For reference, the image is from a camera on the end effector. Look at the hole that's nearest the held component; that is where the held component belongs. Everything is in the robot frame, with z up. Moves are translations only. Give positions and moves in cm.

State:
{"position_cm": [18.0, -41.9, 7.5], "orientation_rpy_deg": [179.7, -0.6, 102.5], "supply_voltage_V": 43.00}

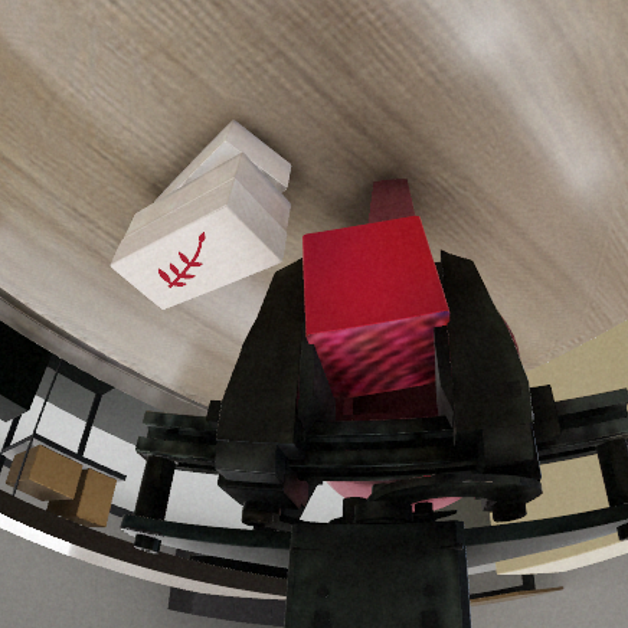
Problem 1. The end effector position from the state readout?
[18.0, -41.9, 7.5]
